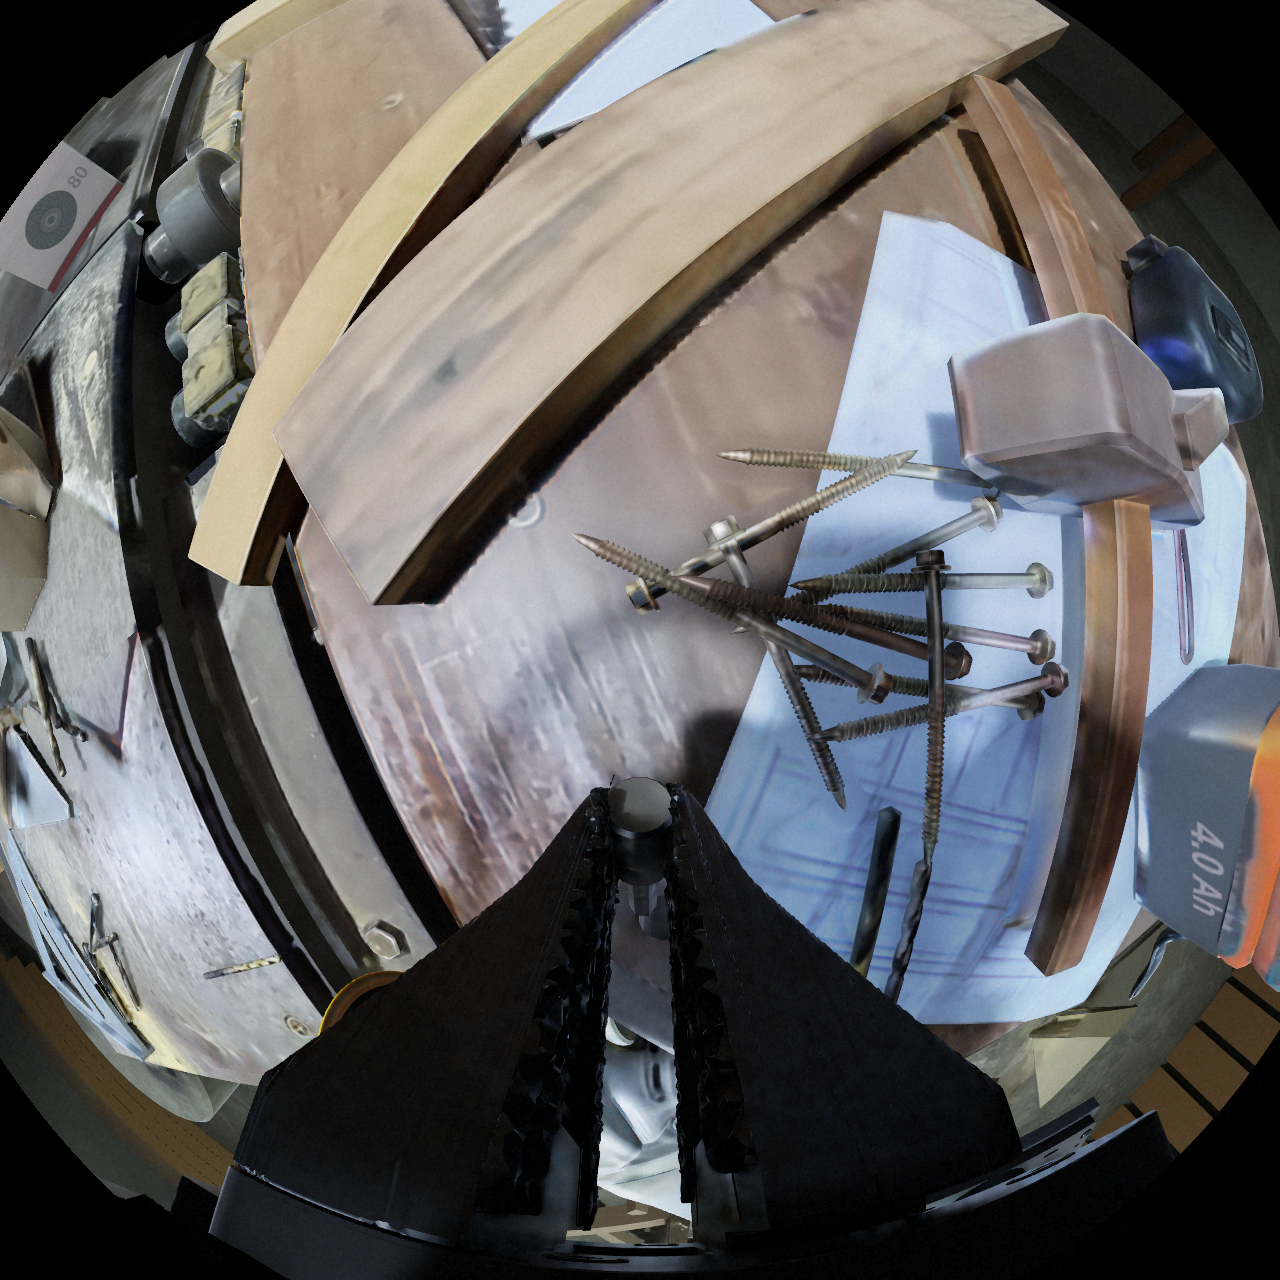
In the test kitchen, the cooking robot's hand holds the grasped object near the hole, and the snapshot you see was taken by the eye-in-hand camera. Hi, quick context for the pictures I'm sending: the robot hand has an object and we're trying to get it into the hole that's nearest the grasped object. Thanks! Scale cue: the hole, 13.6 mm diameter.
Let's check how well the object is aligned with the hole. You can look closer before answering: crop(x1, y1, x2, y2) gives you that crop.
crop(500, 730, 740, 970)
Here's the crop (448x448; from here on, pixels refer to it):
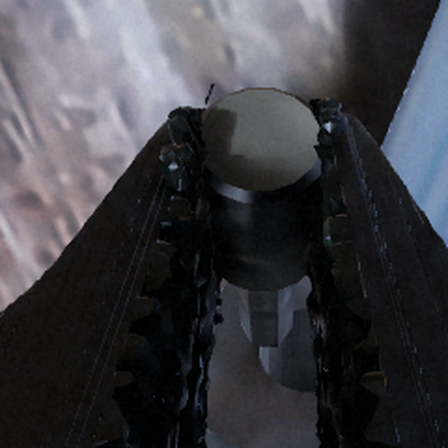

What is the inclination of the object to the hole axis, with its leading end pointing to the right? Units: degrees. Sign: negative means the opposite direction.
0.1

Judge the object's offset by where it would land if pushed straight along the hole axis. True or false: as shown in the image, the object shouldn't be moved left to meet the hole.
True

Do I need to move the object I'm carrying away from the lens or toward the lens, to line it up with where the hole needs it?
I need to move it toward the lens.

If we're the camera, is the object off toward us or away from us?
away from us

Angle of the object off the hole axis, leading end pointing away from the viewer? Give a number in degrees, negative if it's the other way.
12.2

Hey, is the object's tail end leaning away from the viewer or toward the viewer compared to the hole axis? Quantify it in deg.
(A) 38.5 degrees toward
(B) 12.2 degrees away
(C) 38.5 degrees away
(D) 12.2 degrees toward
D

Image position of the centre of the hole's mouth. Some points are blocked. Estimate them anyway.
(311, 349)

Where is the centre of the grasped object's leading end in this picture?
(266, 328)

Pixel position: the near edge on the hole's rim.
(311, 393)

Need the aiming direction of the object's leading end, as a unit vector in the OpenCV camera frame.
[0.02, 0.77, 0.64]

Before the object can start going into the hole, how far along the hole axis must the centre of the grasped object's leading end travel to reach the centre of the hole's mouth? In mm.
3 mm

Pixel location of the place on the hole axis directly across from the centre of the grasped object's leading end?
(311, 338)

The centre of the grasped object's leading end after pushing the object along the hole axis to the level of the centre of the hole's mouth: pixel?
(267, 339)
